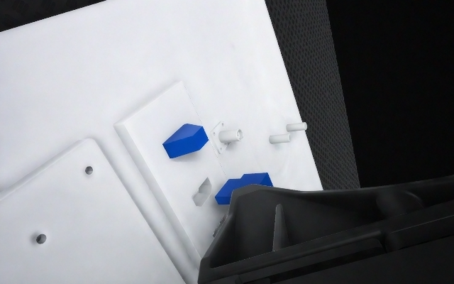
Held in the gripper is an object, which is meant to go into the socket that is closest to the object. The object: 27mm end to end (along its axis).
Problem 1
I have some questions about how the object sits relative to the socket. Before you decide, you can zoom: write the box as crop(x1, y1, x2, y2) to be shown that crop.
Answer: crop(170, 130, 270, 230)
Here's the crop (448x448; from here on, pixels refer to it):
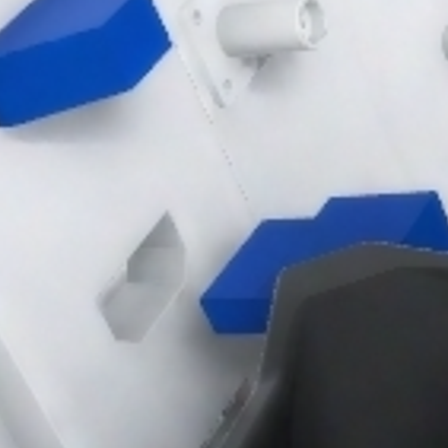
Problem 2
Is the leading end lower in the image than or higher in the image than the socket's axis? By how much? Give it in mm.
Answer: 0 mm
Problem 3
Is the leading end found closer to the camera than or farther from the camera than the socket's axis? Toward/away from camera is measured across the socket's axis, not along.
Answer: farther
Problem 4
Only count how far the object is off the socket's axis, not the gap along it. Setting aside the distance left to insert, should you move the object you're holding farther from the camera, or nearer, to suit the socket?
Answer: Nearer
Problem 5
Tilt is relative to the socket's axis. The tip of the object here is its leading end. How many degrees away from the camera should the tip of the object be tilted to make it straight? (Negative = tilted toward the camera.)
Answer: -3°
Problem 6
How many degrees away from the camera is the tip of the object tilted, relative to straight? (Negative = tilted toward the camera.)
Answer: 3°
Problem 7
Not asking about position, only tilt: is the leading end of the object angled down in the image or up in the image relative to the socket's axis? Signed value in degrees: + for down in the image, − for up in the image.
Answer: 1
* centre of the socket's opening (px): [149, 283]
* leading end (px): [244, 284]
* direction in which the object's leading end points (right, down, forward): [-0.78, 0.11, 0.61]
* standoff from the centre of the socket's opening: 12 mm
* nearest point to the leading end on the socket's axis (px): [219, 284]
